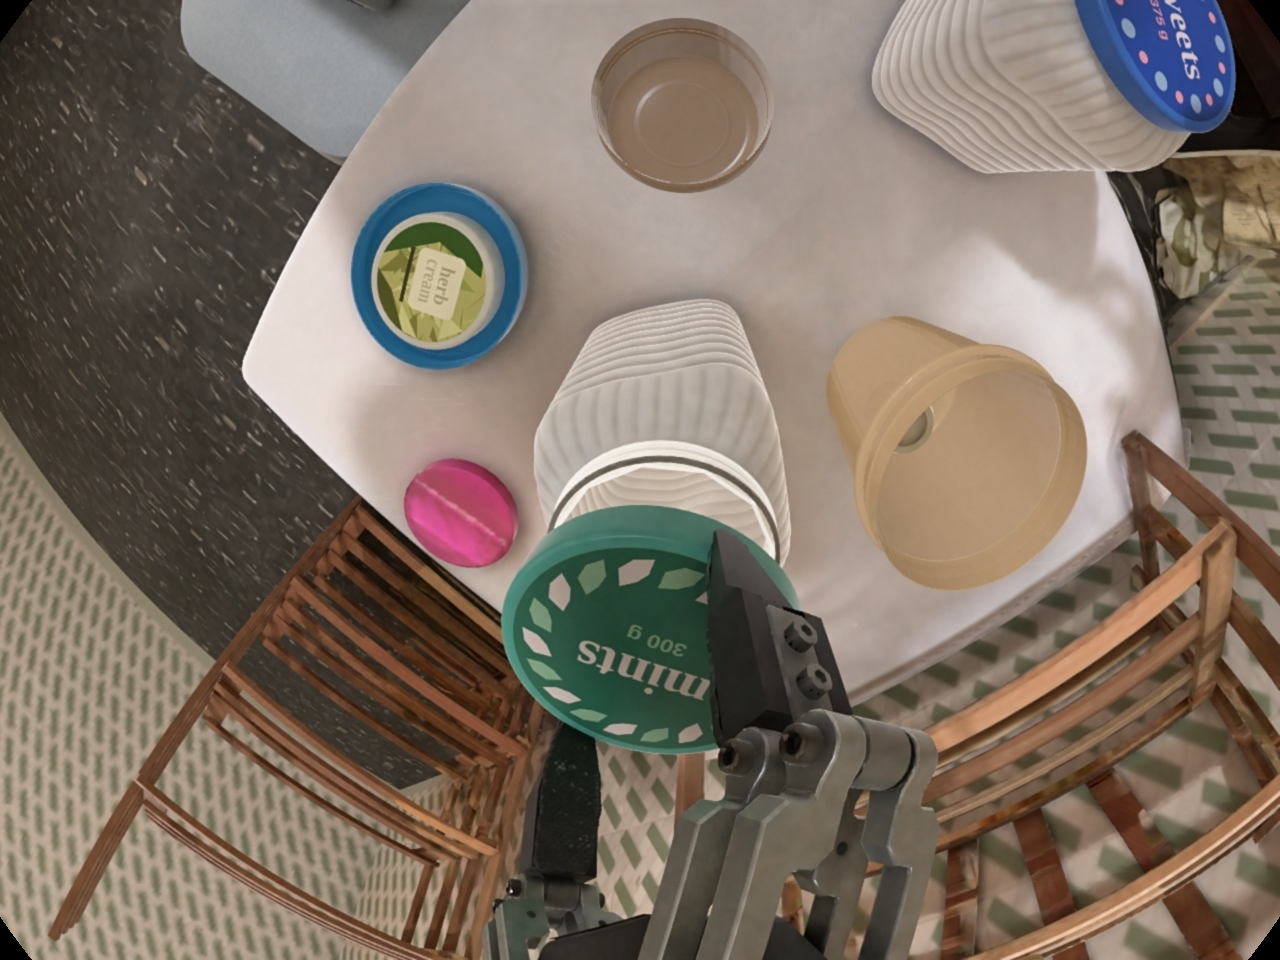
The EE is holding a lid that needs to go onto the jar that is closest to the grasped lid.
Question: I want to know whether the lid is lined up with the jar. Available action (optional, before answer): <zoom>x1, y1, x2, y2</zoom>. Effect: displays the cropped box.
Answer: <zoom>460, 370, 890, 800</zoom>
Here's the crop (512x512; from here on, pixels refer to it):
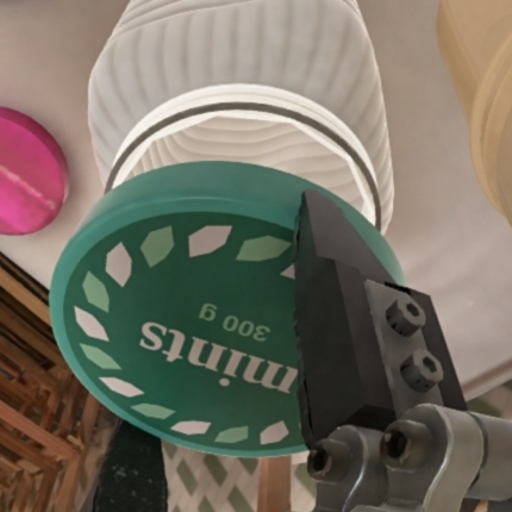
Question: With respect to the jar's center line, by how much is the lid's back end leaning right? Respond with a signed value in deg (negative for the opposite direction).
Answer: -6
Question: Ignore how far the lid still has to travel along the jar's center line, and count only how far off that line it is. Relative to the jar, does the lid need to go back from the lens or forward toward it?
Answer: Back from the lens, 4.0 mm.
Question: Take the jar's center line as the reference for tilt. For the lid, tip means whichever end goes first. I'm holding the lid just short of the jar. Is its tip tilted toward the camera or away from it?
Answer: Away from the camera.
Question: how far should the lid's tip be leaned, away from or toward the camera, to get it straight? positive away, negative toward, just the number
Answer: -3°
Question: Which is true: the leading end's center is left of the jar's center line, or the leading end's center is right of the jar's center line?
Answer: left
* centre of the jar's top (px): [240, 230]
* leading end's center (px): [230, 316]
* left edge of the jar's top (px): [100, 218]
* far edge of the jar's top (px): [232, 327]
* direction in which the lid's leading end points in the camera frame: [0.18, -0.43, 0.89]
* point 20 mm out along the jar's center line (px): [237, 274]
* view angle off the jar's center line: 38 deg
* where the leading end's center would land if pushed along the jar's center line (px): [239, 219]
